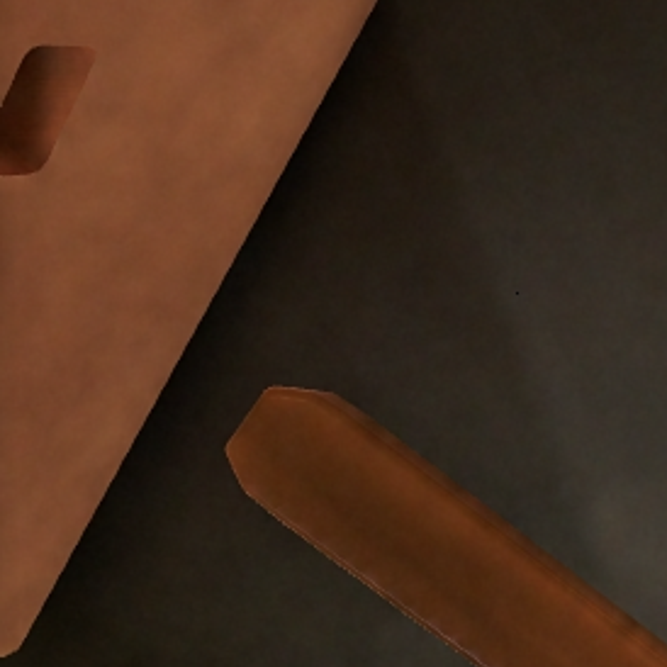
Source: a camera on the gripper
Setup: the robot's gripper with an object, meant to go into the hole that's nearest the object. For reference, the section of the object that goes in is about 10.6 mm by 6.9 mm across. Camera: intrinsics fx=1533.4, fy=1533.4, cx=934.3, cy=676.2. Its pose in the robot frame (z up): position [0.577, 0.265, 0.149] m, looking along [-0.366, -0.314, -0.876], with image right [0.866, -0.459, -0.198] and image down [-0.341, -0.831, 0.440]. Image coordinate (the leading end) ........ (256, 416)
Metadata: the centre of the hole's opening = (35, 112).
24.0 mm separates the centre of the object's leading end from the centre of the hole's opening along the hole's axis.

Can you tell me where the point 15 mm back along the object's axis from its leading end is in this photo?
(411, 533)
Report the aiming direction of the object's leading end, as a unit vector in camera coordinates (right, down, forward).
[-0.78, -0.61, -0.13]
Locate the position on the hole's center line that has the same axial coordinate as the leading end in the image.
(303, 320)
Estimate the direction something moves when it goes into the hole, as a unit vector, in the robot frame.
[-0.41, 0.91, 0.00]
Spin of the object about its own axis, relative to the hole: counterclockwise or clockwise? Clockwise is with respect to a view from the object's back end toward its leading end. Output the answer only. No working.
clockwise
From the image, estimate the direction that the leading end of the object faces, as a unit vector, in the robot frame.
[-0.42, 0.91, 0.00]
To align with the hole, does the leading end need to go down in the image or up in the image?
up
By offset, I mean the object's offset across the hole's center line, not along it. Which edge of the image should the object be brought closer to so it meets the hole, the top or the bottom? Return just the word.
top
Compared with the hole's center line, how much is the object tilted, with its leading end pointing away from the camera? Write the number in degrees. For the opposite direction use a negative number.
0.4
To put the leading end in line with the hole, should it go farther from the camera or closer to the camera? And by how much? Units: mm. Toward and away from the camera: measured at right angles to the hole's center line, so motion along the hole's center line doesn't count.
6 mm closer
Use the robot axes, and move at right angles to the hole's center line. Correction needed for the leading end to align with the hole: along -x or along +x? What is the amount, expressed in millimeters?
9 mm +x
